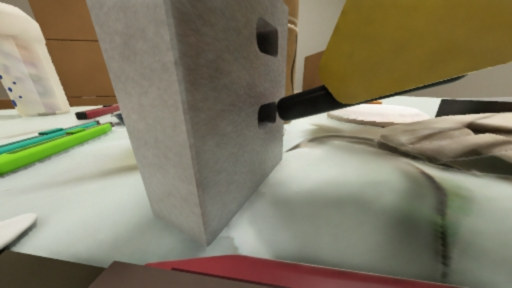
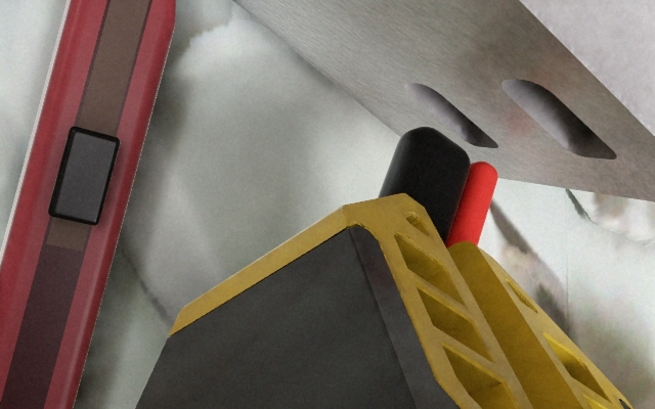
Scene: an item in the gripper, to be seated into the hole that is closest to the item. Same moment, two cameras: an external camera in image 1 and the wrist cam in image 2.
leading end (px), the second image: [452, 148]
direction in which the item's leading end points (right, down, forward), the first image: [-0.86, 0.16, 0.48]
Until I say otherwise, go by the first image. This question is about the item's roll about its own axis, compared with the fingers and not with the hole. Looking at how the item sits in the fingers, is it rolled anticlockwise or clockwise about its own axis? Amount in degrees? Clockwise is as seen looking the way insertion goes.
anticlockwise, 5 deg
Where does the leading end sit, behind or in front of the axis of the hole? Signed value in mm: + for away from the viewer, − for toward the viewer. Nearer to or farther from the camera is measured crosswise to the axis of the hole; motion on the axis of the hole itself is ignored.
2
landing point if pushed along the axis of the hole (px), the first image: [270, 109]
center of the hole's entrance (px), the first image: [268, 115]
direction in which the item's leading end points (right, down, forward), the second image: [0.34, -0.87, 0.36]
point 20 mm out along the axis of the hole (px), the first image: [313, 118]
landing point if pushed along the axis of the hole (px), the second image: [467, 124]
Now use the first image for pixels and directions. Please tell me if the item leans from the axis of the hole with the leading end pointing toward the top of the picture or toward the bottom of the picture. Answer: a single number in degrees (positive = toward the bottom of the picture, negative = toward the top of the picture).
18
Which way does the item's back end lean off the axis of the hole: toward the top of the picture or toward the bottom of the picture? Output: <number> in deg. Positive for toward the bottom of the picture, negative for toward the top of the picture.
-18
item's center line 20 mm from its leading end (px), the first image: [329, 96]
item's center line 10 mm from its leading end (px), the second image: [436, 194]
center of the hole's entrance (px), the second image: [450, 116]
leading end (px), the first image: [281, 109]
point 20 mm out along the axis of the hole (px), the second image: [394, 204]
